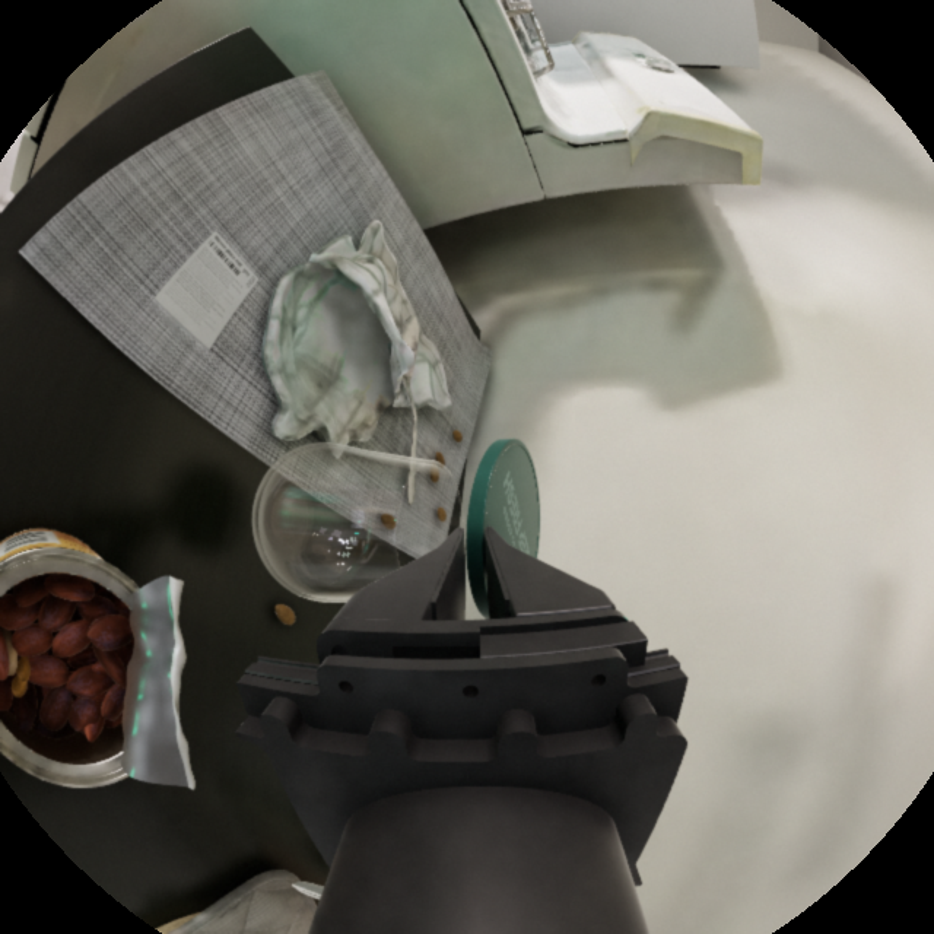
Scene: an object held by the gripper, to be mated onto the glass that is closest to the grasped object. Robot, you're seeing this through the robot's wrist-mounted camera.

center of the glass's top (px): [435, 532]
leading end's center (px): [504, 530]
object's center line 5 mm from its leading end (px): [514, 531]
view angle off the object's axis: 71°
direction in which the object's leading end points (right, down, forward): [-0.91, 0.01, 0.42]
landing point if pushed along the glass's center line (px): [446, 528]
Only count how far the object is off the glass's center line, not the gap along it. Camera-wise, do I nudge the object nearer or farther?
nearer
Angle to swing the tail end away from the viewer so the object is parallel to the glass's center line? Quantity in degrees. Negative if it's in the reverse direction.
1
